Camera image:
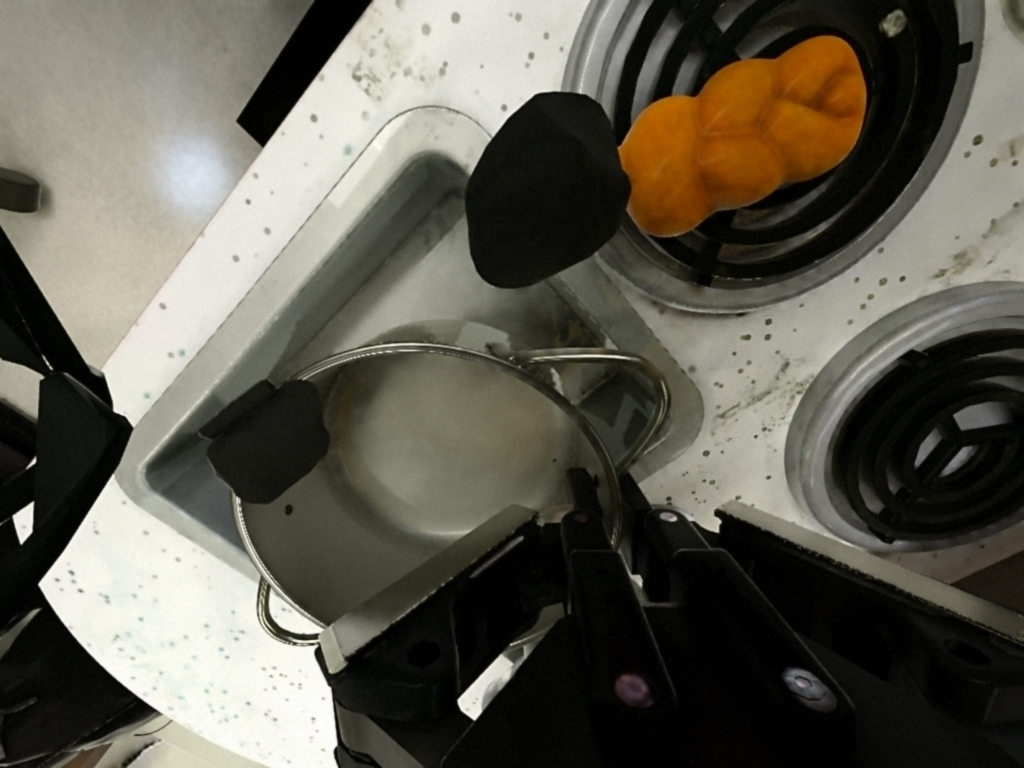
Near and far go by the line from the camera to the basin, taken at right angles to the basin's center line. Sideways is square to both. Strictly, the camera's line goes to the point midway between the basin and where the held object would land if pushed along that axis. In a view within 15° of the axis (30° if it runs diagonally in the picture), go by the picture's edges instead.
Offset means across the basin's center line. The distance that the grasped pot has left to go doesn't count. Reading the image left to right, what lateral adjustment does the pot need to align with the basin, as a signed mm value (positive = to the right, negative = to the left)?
-23.0 mm
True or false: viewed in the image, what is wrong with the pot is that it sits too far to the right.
True
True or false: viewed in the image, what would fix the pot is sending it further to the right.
False
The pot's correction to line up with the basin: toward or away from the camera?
Away
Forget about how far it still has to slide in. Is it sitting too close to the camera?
Yes
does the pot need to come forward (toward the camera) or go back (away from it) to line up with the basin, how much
back, 21.7 mm
